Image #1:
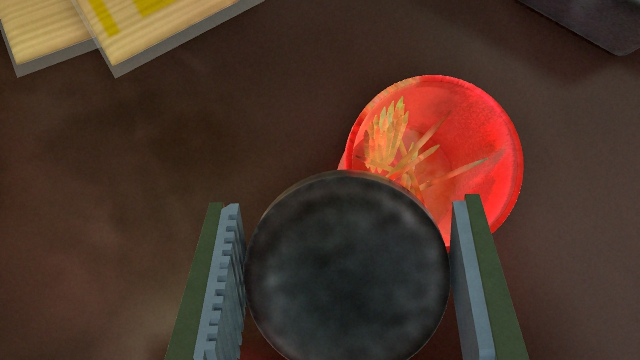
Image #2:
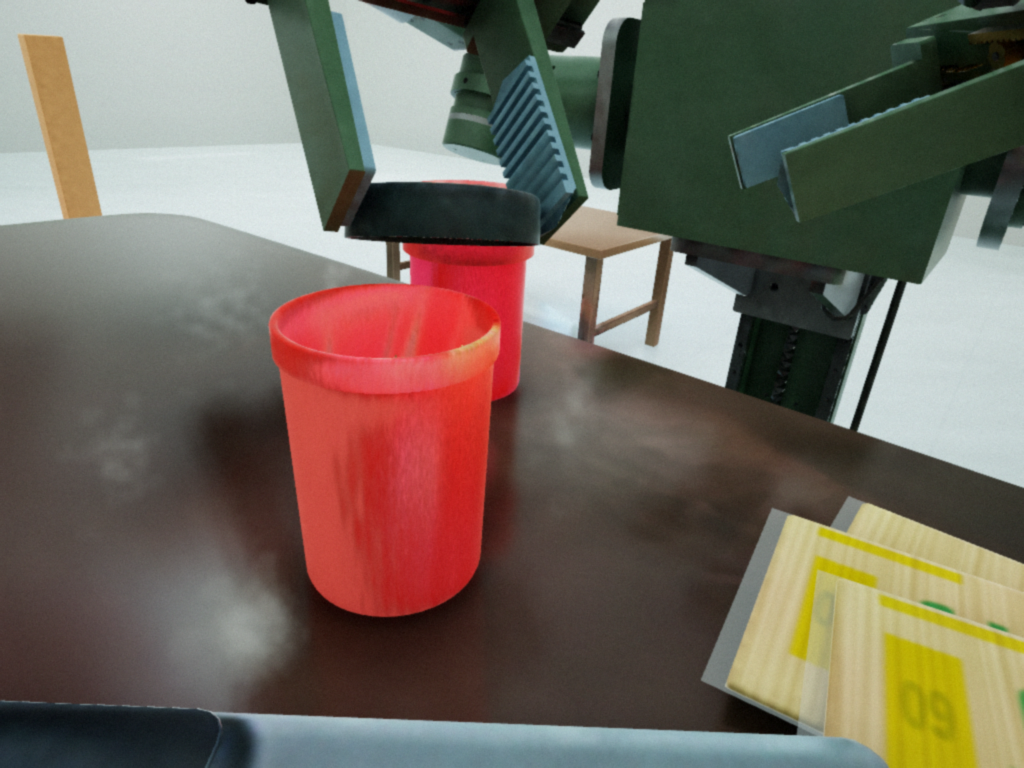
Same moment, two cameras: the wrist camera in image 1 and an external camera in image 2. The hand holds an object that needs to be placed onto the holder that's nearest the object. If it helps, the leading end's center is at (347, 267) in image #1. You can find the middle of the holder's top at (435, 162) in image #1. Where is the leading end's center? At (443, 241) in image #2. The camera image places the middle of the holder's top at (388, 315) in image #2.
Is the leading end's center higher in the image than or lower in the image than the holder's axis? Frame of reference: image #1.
lower
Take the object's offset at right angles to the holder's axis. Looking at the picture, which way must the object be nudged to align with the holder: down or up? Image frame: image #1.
Up
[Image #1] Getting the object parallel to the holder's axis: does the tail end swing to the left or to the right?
right
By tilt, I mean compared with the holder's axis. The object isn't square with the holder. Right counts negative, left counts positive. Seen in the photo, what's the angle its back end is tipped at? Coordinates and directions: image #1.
6°
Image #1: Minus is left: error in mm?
-26 mm
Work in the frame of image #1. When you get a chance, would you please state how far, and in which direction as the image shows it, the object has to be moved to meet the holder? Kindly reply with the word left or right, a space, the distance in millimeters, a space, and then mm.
right 26 mm
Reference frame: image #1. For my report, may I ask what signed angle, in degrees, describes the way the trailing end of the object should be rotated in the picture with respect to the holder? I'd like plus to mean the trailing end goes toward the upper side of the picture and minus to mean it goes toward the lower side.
+14°
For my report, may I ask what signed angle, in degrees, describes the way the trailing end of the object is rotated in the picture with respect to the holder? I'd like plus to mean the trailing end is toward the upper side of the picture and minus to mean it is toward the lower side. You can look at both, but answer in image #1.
-14°
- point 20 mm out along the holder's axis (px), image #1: (452, 153)
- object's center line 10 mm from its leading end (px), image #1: (346, 278)
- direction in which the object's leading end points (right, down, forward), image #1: [0.05, -0.14, 0.99]
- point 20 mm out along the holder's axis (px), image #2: (385, 225)
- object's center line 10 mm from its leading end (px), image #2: (444, 203)
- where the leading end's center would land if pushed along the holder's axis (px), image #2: (443, 271)
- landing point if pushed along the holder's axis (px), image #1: (344, 267)
